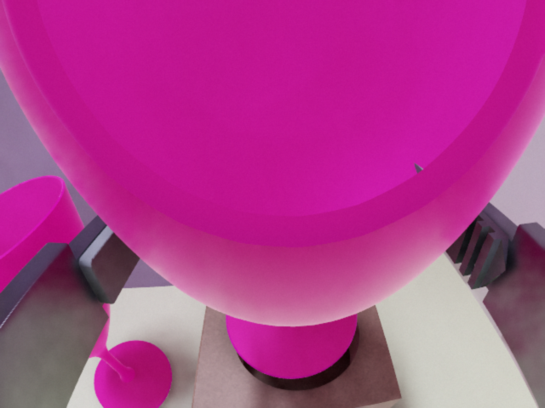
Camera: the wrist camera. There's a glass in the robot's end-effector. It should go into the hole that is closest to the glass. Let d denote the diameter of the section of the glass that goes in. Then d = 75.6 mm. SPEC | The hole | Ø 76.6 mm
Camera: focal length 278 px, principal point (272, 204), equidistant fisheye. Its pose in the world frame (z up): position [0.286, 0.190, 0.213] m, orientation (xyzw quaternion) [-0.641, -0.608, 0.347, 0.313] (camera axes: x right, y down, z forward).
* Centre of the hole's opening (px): (296, 332)
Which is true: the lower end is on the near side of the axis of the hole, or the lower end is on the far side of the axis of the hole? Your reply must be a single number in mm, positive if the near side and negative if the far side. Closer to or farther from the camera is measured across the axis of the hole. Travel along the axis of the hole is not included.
-3.3
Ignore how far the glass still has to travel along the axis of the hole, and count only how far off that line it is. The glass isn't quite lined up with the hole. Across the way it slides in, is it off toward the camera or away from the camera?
away
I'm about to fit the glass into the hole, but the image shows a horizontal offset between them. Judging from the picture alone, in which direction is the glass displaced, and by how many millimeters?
Left, 3.2 mm.
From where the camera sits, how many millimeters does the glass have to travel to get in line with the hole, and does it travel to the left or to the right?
3.2 mm, to the right
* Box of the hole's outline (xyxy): [234, 284, 359, 390]
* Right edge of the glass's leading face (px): (356, 311)
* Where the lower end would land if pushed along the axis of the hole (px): (291, 327)
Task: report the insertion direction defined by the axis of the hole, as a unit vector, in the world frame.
[0.00, 0.00, -1.00]
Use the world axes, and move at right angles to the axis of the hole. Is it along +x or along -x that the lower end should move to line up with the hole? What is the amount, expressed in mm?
+x, 3.5 mm
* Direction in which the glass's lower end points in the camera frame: [0.06, 0.65, 0.76]
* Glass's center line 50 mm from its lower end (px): (291, 278)
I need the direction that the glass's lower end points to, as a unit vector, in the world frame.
[-0.27, 0.00, -0.96]
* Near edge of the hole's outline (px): (297, 390)
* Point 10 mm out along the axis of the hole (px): (297, 324)
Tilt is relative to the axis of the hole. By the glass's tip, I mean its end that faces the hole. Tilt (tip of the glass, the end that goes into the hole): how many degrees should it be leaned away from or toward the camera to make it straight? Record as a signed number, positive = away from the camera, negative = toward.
-15°
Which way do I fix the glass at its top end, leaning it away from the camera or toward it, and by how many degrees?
Away from the camera, 15°
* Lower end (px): (291, 314)
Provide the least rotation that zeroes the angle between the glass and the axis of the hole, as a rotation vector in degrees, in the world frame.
[0, -15, 0]
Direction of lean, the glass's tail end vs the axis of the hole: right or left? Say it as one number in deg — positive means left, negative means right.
-1
